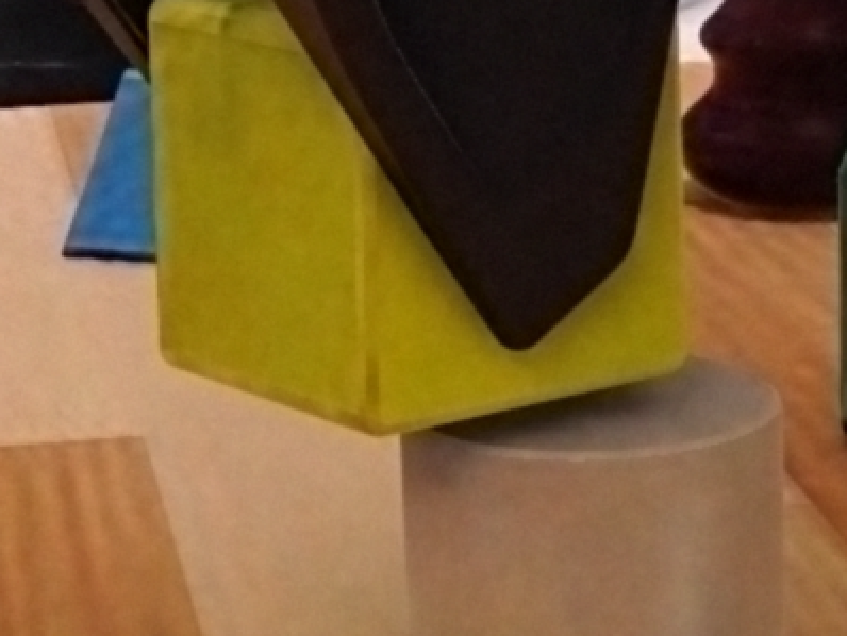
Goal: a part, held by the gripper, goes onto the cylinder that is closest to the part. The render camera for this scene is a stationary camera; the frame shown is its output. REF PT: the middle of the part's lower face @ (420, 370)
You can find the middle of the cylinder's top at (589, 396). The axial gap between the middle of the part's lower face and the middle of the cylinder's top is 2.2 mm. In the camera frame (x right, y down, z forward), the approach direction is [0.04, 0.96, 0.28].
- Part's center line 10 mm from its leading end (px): (415, 241)
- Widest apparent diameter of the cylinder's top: 381 px
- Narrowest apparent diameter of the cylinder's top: 106 px
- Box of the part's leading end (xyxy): [155, 306, 693, 444]
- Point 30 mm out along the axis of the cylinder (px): (580, 3)
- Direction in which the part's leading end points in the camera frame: [0.05, 0.97, 0.26]
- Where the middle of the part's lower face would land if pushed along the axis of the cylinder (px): (421, 398)
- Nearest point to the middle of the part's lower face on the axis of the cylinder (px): (589, 367)
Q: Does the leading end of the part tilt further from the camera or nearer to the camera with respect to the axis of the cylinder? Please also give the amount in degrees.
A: 1.3 deg nearer
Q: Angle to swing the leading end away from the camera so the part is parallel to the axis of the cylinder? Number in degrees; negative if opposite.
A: +1.3
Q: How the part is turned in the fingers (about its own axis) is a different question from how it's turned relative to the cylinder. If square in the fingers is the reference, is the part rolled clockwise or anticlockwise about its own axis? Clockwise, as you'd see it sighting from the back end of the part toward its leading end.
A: Anticlockwise
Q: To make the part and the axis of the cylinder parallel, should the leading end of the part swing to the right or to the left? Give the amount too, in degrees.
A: 0.2 deg left
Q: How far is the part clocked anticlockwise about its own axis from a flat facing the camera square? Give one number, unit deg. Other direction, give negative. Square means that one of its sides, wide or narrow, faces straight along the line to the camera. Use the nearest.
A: +34.4
